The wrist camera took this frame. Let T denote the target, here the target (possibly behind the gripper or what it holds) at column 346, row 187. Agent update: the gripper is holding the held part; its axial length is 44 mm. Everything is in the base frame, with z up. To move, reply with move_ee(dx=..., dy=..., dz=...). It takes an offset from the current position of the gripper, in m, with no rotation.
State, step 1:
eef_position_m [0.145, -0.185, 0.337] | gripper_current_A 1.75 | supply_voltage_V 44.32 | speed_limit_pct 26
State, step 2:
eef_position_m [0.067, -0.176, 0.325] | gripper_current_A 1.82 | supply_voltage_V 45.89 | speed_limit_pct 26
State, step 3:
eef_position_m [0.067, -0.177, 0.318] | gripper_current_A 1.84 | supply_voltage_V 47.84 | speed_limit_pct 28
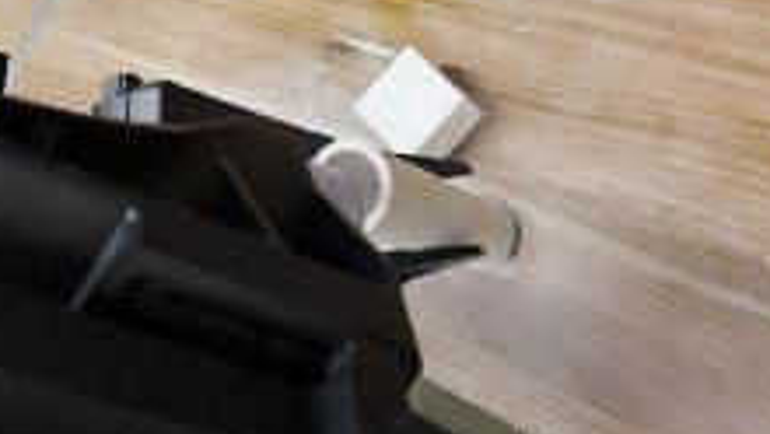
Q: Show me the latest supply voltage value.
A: 47.84 V
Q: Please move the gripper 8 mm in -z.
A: move_ee(dx=0.000, dy=0.000, dz=-0.008)
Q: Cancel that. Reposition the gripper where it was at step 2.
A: move_ee(dx=0.000, dy=0.001, dz=0.007)
